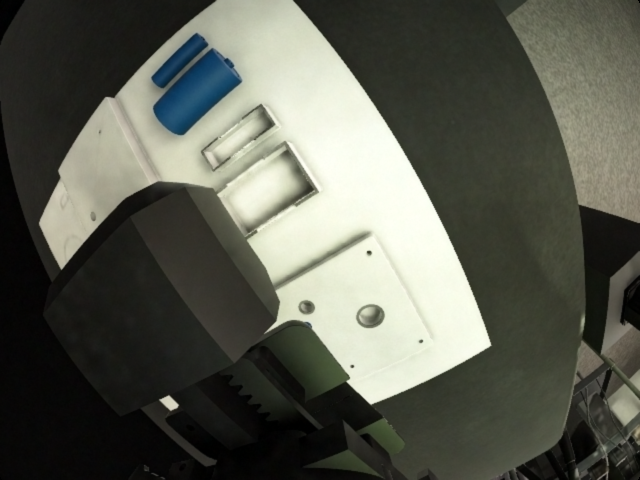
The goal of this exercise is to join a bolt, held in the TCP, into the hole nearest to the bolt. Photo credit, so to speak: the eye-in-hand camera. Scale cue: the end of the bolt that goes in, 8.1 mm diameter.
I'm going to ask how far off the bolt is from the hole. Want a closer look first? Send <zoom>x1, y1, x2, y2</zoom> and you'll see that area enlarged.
<zoom>260, 260, 360, 360</zoom>
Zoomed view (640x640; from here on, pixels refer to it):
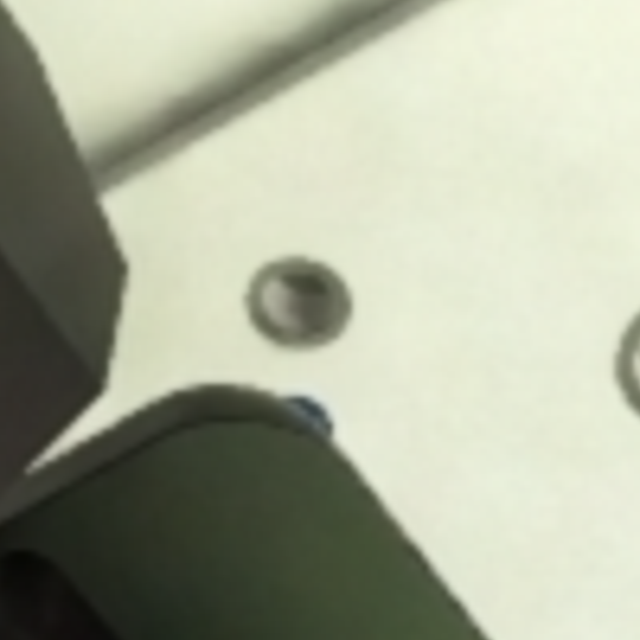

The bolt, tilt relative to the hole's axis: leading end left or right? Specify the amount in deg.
Unclear from this view: probably between 9 deg left and 34 deg right. I'd look again from closer, or from another side.

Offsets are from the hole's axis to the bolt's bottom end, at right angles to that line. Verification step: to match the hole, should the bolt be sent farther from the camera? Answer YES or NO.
YES

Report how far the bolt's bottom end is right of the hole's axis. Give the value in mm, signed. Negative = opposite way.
2.6

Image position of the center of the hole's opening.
[298, 304]

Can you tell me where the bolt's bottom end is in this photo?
[293, 426]

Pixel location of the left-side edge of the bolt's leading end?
[254, 416]

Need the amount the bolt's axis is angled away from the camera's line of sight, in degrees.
35

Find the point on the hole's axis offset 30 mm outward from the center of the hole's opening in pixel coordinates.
[262, 447]

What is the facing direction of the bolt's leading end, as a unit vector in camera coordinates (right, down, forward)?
[0.11, -0.27, 0.96]

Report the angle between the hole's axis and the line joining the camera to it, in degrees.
31

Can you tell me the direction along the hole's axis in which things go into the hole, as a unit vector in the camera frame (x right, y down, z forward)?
[0.08, -0.28, 0.96]

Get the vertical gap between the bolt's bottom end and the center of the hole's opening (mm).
30.2

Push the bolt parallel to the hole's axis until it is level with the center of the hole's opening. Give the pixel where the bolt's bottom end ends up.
[326, 284]
